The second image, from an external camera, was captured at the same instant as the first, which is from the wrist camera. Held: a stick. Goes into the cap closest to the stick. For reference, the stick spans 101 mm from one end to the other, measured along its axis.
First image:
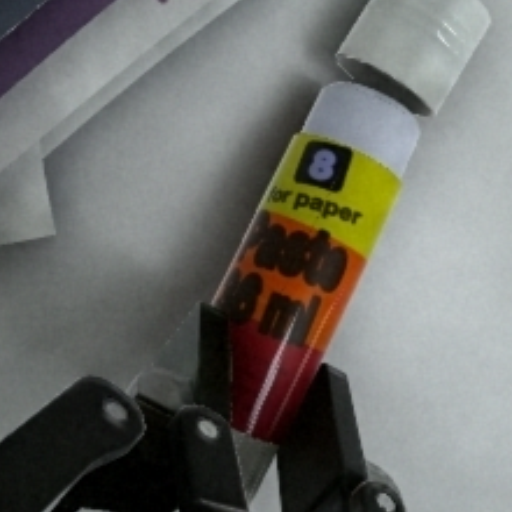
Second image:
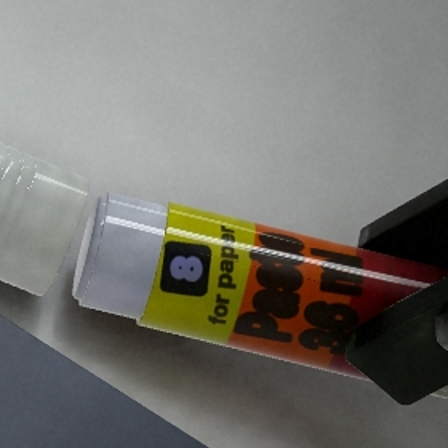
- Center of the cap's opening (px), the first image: (384, 86)
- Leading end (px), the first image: (374, 105)
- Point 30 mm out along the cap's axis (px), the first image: (320, 189)
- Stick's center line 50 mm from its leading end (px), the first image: (287, 289)
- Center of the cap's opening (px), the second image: (63, 238)
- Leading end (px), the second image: (84, 246)
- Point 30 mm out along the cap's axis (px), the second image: (183, 287)
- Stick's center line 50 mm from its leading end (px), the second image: (295, 297)
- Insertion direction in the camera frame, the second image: [-0.92, -0.38, -0.12]
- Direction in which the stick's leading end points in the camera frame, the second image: [-0.97, -0.24, -0.04]
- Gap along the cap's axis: 5.3 mm
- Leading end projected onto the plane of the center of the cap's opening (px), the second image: (63, 237)
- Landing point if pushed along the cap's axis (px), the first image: (385, 87)
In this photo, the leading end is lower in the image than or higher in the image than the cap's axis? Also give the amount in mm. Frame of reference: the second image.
Higher, 0.1 mm
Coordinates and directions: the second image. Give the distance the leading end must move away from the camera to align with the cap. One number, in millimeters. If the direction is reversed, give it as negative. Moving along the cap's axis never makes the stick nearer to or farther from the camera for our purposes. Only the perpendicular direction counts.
-0.5
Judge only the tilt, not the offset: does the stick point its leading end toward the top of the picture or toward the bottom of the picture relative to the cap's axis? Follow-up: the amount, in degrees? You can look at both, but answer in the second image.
Down, 9 degrees
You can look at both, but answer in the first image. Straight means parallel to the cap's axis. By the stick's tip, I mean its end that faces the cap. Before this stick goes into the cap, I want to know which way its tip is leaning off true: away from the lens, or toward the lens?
Away from the lens
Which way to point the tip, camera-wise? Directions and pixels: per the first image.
Toward the camera.
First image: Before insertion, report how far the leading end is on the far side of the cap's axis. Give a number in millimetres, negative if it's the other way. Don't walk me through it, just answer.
0.4
